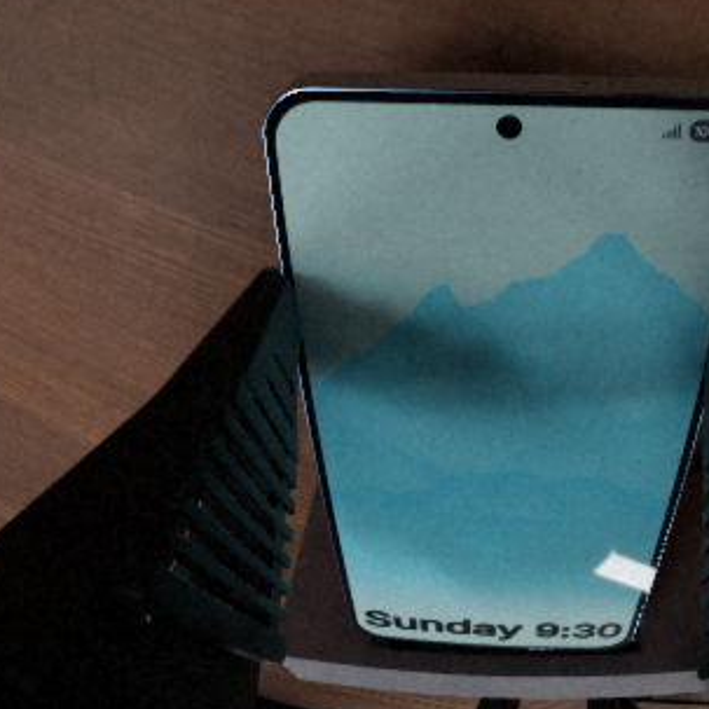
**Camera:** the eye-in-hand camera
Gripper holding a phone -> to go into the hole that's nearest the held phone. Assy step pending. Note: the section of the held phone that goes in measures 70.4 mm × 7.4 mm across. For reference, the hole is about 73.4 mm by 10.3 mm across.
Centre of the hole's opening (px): (503,638)
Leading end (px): (491,636)
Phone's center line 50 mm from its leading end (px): (497,528)
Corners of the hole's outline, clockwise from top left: (374,614), (643,618), (643,653), (367,647)
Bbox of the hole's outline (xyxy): [367, 614, 643, 653]
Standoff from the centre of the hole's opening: 8 mm
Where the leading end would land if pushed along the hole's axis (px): (495,646)
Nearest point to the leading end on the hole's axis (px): (500,629)
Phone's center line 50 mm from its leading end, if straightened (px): (458,562)
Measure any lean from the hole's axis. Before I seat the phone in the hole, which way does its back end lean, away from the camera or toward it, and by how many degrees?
Away from the camera, by 5.7 degrees.
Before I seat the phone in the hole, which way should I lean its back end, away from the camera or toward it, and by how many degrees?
Toward the camera, by 5.7 degrees.
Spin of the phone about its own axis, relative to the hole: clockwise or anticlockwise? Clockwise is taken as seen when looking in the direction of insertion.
Anticlockwise
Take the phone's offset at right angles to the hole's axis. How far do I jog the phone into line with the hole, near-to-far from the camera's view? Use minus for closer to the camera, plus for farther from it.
+1 mm
